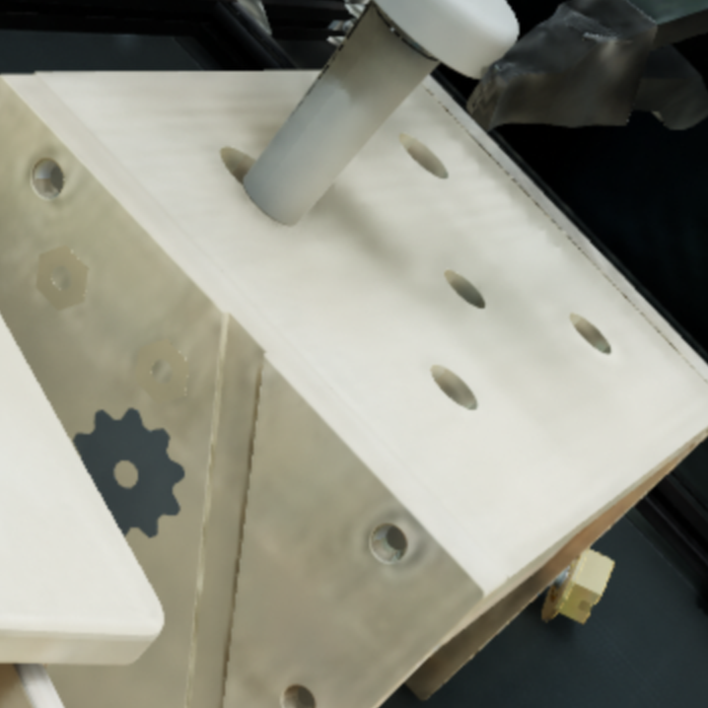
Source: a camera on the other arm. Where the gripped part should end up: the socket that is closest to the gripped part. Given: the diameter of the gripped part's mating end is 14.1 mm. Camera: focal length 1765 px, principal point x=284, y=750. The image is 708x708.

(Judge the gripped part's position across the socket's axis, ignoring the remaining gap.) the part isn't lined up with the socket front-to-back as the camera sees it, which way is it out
forward, toward the camera
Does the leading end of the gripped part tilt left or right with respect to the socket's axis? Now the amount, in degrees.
0°
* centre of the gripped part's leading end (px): x=269, y=202
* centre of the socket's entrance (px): x=253, y=175
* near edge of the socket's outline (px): x=244, y=186
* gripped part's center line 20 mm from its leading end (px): x=331, y=123
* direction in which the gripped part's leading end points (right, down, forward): [-0.60, 0.58, 0.55]
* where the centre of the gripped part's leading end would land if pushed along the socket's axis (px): x=267, y=205
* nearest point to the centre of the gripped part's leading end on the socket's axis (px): x=255, y=172
